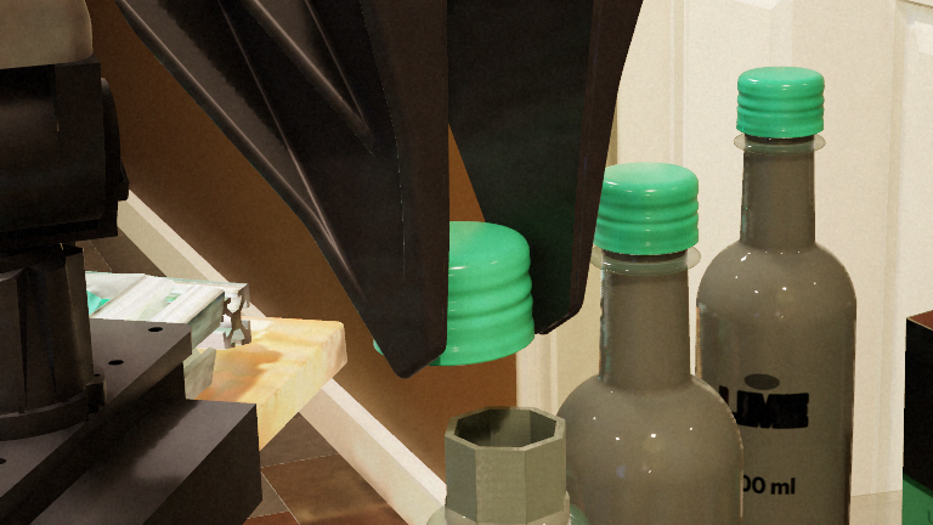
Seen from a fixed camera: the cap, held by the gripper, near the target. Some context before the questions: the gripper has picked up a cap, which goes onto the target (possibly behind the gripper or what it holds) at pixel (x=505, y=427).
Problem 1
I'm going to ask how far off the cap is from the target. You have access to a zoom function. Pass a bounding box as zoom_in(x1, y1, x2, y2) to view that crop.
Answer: zoom_in(280, 135, 670, 525)
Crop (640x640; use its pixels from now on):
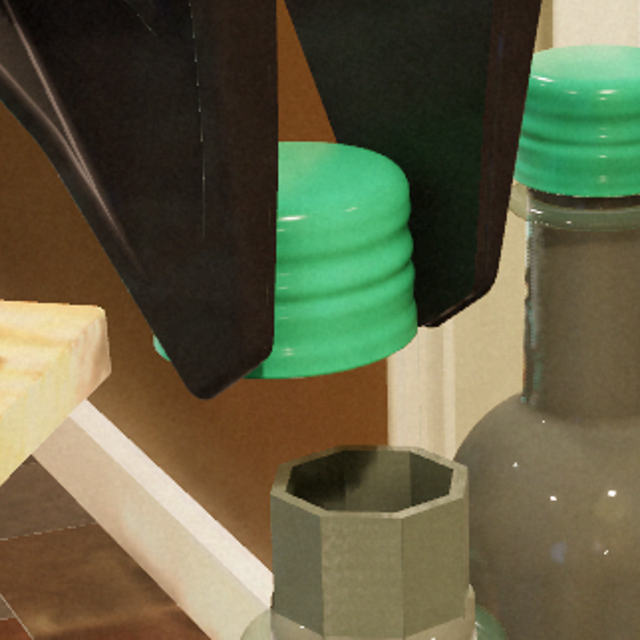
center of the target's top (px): (369, 480)
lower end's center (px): (286, 336)
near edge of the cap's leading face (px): (285, 380)
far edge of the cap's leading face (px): (286, 295)
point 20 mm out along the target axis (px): (365, 287)
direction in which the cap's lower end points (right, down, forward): [0.05, 0.96, 0.28]
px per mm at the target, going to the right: 10.2
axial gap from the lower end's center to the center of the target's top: 15.2 mm
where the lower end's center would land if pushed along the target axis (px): (290, 482)
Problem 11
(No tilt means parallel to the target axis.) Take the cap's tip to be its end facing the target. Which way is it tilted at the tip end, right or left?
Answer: right
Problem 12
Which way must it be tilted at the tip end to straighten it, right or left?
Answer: left
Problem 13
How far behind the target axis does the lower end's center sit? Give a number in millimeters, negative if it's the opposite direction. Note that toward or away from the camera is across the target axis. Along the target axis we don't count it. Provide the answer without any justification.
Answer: 0.0
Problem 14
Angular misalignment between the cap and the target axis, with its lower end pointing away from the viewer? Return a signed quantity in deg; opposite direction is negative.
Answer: 0
